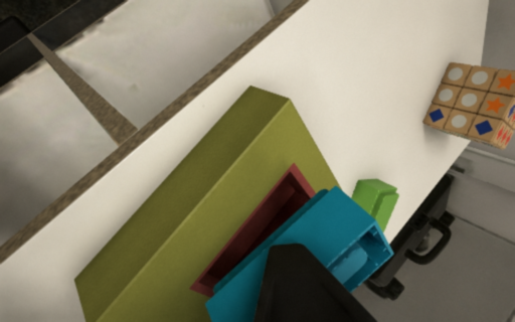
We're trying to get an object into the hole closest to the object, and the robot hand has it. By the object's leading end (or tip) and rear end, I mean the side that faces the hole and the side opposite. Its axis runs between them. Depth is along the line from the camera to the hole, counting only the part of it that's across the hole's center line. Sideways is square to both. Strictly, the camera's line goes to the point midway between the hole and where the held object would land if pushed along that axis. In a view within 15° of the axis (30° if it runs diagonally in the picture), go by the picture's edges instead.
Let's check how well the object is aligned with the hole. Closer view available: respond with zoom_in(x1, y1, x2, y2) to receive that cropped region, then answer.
zoom_in(70, 12, 380, 322)
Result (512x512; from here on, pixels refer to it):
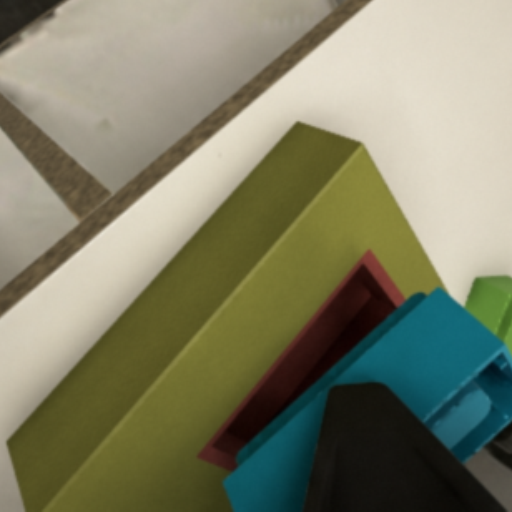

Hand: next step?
Tilt the object's rear end 12° toward the top of the picture, pivoting on its leading end. Move the object 1.9 mm toward the bottom of the picture and 16.4 mm away from the viewer. Then push it straight in.

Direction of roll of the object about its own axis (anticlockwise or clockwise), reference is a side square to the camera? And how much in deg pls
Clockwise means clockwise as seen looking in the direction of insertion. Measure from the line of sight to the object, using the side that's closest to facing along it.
9° anticlockwise
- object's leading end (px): [349, 392]
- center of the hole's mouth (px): [317, 373]
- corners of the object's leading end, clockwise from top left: [229, 458], [419, 286], [453, 335], [289, 483]
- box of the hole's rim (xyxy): [211, 262, 402, 474]
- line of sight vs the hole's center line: 55°
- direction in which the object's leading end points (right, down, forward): [-0.46, -0.51, 0.73]
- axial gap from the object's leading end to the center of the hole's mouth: 22.6 mm
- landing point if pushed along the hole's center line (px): [295, 344]
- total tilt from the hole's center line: 12°
